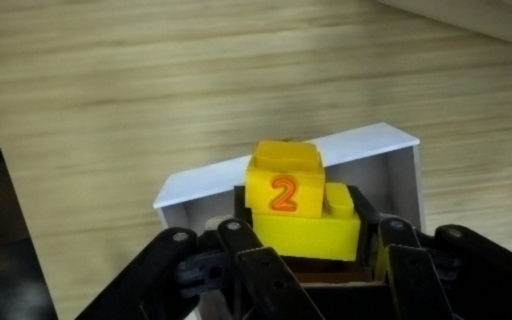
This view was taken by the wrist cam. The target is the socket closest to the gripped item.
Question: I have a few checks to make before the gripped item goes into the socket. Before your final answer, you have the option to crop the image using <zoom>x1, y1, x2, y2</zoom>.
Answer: <zoom>200, 90, 430, 320</zoom>
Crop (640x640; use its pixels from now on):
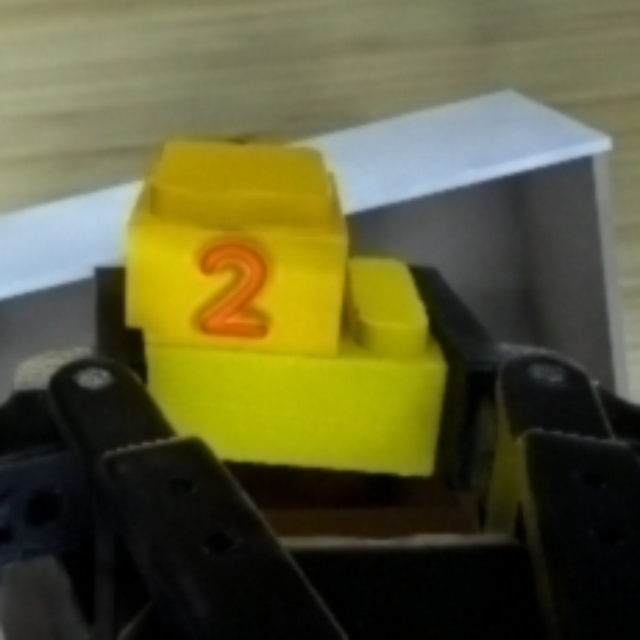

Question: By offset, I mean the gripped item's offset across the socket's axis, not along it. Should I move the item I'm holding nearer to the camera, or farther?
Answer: I should move it farther.

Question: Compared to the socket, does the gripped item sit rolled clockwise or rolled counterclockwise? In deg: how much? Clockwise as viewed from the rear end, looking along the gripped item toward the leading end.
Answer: Clockwise, 10°

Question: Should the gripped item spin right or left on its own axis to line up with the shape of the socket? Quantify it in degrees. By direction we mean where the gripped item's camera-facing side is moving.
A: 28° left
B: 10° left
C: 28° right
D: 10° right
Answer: D

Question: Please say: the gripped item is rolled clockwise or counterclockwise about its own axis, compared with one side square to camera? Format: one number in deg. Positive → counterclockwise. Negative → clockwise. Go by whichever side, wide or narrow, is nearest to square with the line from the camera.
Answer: 3

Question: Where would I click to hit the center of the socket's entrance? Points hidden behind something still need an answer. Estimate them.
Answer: [304, 454]

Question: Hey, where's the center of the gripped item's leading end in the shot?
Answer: [274, 410]

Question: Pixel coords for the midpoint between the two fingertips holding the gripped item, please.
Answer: [262, 310]

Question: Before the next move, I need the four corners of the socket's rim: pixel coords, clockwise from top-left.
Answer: [169, 410], [402, 407], [464, 506], [185, 512]

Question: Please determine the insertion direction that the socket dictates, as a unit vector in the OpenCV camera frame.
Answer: [-0.03, 0.95, 0.30]

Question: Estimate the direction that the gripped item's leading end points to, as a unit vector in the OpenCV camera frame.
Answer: [-0.03, 0.95, 0.31]

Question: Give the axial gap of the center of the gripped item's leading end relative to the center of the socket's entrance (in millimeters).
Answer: 19 mm

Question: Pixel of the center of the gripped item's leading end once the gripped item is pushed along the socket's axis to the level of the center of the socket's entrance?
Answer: [267, 508]

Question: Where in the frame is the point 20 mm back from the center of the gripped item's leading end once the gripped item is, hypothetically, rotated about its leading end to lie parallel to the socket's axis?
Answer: [281, 302]
